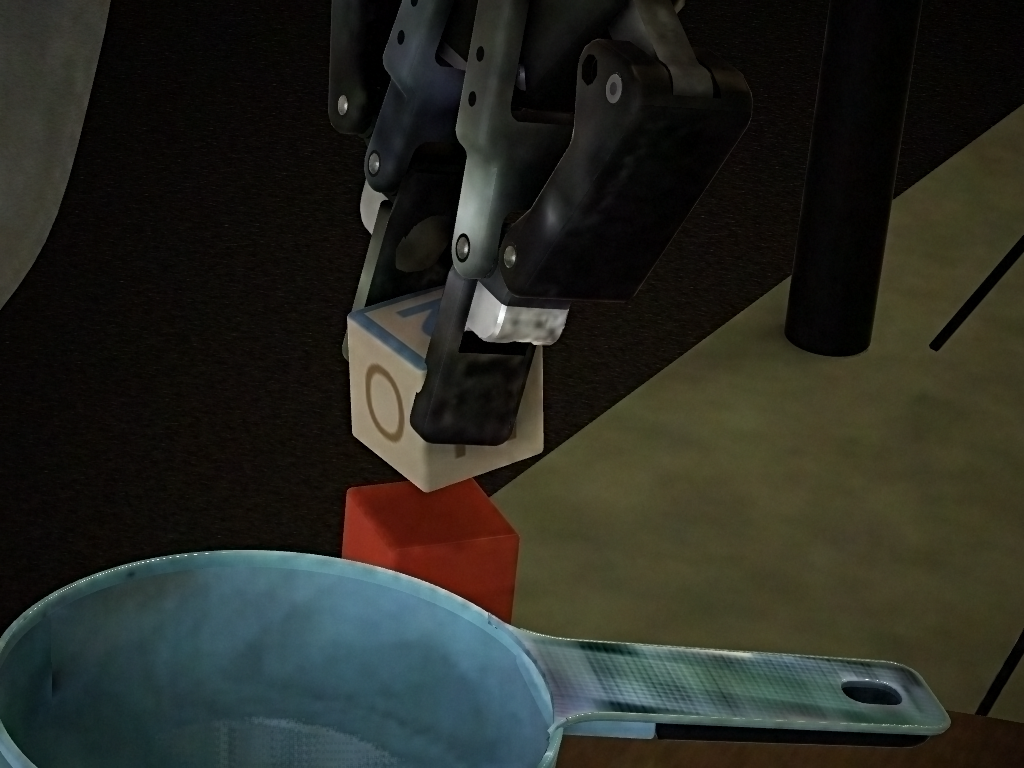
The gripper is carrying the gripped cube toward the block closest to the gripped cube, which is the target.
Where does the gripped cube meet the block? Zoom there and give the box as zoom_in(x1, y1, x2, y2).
zoom_in(310, 270, 660, 620)
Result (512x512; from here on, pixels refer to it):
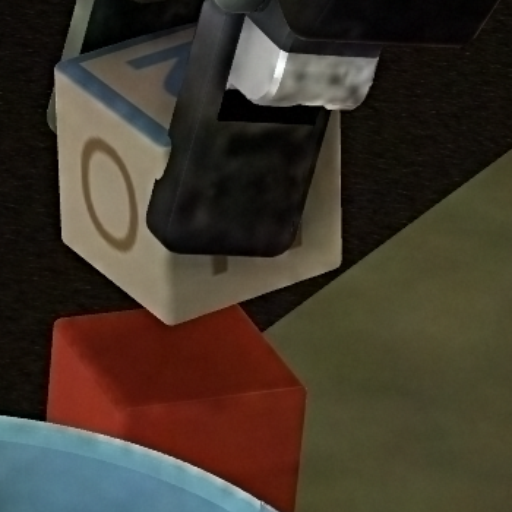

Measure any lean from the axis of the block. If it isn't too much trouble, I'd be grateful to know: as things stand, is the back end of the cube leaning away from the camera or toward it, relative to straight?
Toward

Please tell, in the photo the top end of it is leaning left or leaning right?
left

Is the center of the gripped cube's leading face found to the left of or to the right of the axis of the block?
Right

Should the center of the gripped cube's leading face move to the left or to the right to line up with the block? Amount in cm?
0.18 cm left

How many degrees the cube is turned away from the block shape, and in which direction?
11.0° counterclockwise

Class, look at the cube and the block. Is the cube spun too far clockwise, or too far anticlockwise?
anticlockwise

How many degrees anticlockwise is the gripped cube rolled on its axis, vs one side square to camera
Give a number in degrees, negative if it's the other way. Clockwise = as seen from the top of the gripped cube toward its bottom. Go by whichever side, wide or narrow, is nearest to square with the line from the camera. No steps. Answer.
31.7

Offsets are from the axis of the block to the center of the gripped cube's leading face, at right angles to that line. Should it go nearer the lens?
Yes
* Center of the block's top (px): (180, 351)
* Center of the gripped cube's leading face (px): (201, 256)
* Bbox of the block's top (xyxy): [51, 294, 311, 411]
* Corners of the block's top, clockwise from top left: (51, 315), (235, 294), (311, 388), (121, 411)
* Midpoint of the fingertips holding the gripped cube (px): (164, 191)
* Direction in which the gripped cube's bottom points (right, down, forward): [0.01, 0.87, 0.49]
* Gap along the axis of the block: 1.49 cm
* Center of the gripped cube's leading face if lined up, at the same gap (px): (188, 262)
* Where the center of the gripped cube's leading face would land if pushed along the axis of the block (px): (192, 345)
